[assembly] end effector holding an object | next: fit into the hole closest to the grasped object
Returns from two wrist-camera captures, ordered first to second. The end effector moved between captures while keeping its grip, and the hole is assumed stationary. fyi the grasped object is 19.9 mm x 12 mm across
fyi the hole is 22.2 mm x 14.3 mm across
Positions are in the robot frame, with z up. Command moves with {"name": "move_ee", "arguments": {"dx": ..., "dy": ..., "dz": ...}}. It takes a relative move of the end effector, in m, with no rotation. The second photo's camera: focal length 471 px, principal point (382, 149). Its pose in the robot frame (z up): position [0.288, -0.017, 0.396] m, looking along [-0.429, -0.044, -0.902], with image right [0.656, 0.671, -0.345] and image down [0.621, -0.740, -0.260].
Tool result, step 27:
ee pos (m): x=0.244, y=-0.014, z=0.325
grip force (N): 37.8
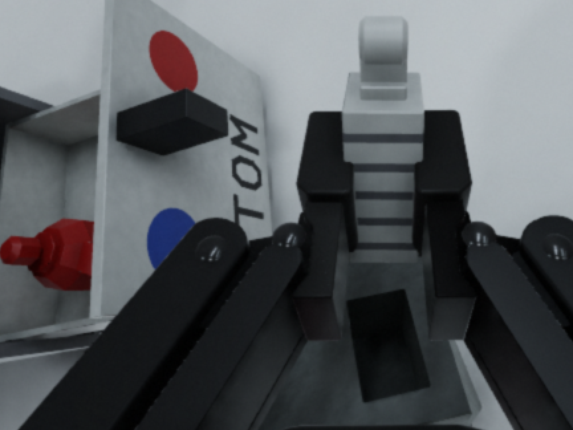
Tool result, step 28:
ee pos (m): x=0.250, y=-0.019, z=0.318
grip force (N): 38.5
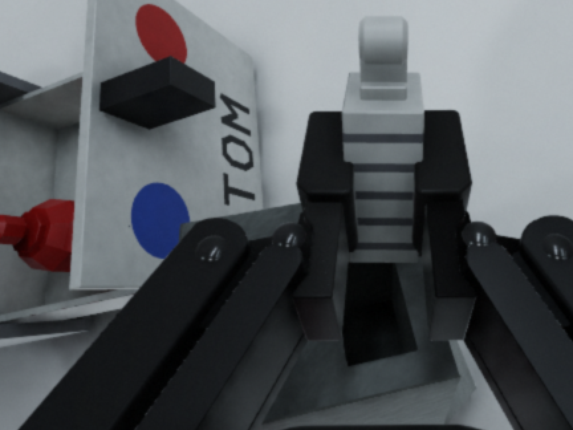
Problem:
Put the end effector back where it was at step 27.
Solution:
{"name": "move_ee", "arguments": {"dx": -0.006, "dy": 0.005, "dz": 0.007}}
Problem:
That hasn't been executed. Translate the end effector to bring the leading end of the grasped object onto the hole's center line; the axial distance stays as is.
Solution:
{"name": "move_ee", "arguments": {"dx": 0.003, "dy": -0.005, "dz": 0.004}}
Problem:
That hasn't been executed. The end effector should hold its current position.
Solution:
{"name": "move_ee", "arguments": {"dx": 0.000, "dy": 0.000, "dz": 0.000}}
